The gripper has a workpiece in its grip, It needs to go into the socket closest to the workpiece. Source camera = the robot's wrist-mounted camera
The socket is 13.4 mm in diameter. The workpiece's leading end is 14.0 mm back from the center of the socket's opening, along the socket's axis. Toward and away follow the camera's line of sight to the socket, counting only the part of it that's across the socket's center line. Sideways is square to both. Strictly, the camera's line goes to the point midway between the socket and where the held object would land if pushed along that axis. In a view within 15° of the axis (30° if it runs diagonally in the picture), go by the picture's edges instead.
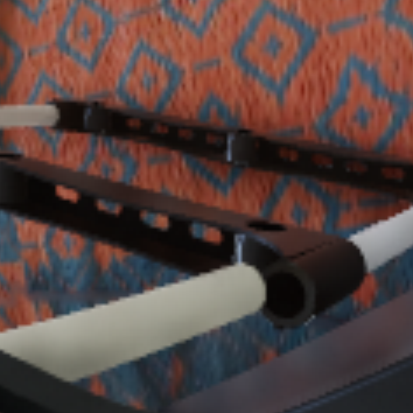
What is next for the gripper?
Swing the workpiece's back end 2° toward the bottom of the picture and 4° to the near side, pivoting on its leading end. Move the workpiece 6.1 mm toward the bottom of the picture and 1.2 mm to the near side. Then slide it straight in.
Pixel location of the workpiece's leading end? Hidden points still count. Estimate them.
(244, 288)
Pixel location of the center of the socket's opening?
(284, 295)
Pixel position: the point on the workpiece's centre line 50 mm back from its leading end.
(100, 338)
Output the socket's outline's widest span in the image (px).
49 px
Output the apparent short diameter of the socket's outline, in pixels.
42 px
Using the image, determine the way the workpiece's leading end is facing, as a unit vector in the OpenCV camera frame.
[0.63, 0.03, 0.78]
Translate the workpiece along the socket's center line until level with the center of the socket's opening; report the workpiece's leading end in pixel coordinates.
(271, 276)
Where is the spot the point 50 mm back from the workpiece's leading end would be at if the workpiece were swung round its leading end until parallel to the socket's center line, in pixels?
(115, 341)
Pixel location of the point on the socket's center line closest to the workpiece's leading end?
(257, 308)
